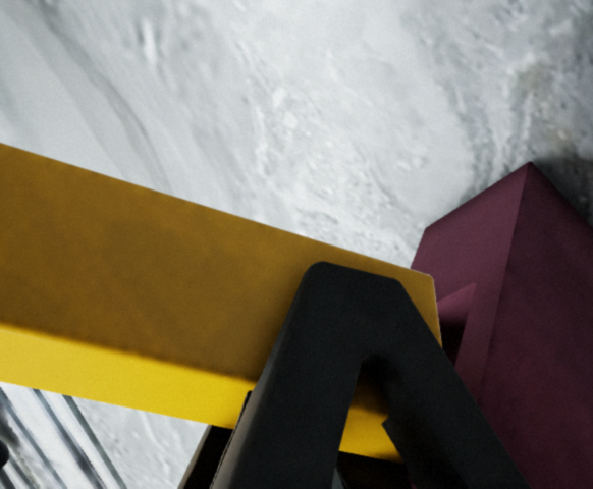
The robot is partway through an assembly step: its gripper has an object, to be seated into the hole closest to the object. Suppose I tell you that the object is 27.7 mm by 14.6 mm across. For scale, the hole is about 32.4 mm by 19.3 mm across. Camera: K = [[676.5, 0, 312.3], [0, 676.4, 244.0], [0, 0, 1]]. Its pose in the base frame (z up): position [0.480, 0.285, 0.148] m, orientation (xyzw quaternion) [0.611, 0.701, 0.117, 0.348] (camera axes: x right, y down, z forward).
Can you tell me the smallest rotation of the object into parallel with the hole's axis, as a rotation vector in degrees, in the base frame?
[17, -14, -14]
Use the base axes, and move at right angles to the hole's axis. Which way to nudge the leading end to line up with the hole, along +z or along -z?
-z
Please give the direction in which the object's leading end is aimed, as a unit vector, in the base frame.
[0.40, 0.83, -0.38]
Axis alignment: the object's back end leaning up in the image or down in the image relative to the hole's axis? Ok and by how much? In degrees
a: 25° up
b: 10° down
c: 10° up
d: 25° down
d
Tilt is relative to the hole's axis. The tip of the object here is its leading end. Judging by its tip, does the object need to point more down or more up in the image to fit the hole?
down
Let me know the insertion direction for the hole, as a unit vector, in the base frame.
[0.65, 0.76, 0.00]
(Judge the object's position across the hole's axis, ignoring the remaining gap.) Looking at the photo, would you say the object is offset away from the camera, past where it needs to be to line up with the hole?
No
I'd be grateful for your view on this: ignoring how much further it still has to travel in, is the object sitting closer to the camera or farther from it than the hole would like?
closer
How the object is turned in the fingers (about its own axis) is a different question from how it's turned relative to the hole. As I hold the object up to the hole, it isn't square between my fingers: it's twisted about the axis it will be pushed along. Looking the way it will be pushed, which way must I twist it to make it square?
Clockwise
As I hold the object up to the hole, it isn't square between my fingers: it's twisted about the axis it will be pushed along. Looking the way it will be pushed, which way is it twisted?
Counterclockwise
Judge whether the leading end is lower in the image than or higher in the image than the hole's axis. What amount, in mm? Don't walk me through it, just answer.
2.2 mm lower
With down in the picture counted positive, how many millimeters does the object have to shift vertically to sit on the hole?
-2.2 mm
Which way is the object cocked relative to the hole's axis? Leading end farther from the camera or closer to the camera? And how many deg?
8° farther
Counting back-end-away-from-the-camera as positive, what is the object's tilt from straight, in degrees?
-8 degrees
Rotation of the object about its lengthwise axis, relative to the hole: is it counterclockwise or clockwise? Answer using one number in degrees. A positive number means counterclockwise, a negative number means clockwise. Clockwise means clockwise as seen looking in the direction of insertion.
1
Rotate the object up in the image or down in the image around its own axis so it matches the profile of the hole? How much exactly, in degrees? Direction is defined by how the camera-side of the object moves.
1° down
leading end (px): [420, 366]
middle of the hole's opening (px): [424, 353]
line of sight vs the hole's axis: 65°
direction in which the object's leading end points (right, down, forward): [0.91, 0.28, 0.31]
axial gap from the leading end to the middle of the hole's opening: 8.5 mm
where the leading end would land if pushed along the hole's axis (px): [455, 399]
